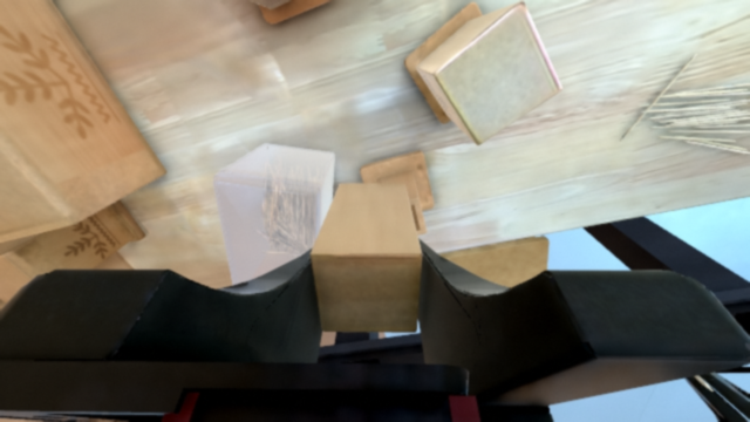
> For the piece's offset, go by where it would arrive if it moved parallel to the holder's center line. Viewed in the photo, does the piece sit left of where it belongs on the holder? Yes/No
Yes

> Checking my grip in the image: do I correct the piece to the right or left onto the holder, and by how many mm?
Right, 19.8 mm

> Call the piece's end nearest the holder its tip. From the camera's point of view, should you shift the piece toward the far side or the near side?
The far side

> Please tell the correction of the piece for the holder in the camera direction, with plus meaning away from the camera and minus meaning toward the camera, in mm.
+12.1 mm

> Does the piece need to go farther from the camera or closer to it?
Farther from the camera, by 12.1 mm.

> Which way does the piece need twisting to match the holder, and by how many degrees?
Counterclockwise, 15°

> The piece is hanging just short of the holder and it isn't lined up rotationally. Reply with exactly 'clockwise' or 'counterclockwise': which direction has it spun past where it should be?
clockwise

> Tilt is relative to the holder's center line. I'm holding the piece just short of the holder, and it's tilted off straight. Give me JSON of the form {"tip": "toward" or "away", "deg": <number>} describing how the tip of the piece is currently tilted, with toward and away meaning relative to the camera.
{"tip": "away", "deg": 5}
